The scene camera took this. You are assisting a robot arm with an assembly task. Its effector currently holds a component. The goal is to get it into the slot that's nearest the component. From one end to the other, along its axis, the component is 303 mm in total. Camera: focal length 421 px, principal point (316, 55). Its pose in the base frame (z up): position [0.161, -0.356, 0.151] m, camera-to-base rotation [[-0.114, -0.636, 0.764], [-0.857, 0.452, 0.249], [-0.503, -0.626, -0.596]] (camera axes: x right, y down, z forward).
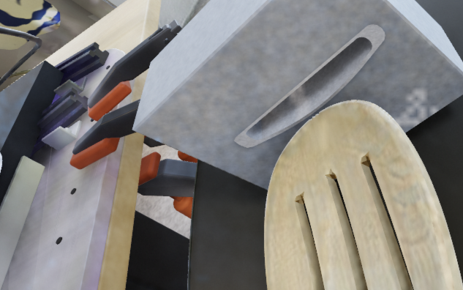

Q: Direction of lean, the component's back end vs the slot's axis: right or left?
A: Right
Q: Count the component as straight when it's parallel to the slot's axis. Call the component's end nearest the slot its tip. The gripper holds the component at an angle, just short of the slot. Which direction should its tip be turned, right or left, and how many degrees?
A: Right, 3 degrees
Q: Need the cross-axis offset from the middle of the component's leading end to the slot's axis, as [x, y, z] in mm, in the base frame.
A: [0.0, -1.3, 4.4]
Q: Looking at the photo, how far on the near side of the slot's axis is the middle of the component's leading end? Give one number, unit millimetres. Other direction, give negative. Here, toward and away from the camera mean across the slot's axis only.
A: -4.5
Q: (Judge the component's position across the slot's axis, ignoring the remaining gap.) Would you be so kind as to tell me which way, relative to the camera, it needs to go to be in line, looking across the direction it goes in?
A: Toward the camera
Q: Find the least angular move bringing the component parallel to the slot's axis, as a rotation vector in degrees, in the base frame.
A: [0, 4, -2]
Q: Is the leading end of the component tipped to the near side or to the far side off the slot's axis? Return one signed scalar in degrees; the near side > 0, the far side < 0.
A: +3
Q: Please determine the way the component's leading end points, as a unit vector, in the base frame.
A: [1.00, 0.04, 0.07]
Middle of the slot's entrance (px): (310, 95)
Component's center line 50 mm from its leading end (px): (351, 265)
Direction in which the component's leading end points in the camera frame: [-0.19, -0.66, 0.73]
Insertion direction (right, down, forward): [-0.13, -0.63, 0.77]
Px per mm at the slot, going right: 2.9
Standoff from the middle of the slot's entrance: 6.0 mm
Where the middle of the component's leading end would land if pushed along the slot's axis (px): (313, 104)
